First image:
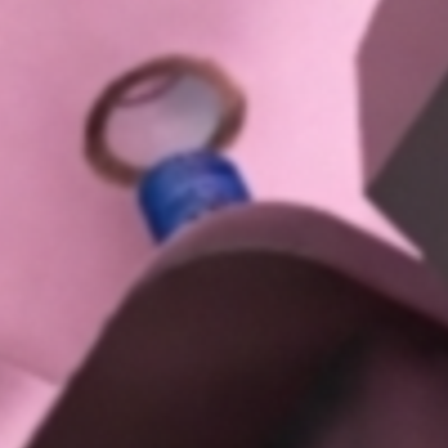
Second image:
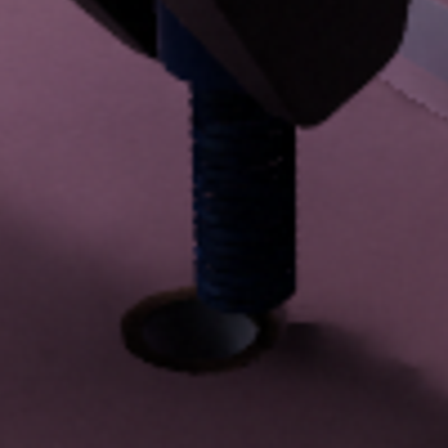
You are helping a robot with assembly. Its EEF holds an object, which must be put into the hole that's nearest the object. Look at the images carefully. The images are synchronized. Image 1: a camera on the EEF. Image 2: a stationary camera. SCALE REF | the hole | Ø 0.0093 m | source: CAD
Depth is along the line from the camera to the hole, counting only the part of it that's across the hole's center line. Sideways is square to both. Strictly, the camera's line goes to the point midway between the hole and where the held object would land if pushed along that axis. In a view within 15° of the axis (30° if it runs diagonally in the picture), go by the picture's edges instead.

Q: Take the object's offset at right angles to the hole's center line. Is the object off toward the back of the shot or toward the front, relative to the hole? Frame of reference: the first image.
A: Toward the back

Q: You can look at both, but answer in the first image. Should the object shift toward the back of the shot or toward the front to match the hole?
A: Toward the front
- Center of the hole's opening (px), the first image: (164, 124)
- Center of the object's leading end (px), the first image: (189, 189)
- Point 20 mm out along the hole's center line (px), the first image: (241, 288)
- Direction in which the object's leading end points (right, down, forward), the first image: [-0.24, -0.57, 0.78]
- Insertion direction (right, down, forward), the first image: [-0.25, -0.57, 0.78]
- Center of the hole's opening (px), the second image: (199, 328)
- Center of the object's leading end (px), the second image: (245, 287)
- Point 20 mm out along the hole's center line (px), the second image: (195, 101)
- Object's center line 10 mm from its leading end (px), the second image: (244, 175)
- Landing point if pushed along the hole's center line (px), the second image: (246, 329)
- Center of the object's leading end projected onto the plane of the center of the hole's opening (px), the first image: (175, 159)

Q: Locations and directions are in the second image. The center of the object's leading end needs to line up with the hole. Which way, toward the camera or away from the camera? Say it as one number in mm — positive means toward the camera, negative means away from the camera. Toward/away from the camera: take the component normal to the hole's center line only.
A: -0.2

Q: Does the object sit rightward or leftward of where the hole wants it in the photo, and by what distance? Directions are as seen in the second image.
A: Rightward, 3.7 mm

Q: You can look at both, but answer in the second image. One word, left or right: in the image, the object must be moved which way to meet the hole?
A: left
